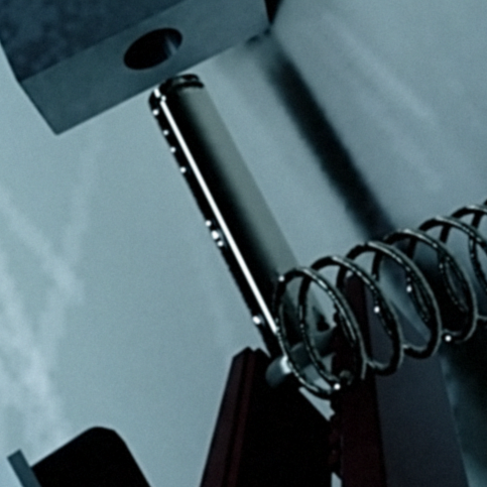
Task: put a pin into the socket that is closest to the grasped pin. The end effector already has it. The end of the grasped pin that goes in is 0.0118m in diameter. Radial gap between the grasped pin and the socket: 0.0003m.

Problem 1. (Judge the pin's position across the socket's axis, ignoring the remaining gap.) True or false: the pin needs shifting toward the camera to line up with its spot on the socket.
True

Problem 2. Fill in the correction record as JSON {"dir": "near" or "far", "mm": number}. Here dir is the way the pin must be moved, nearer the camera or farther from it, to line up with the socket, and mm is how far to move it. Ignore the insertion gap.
{"dir": "near", "mm": 5.5}
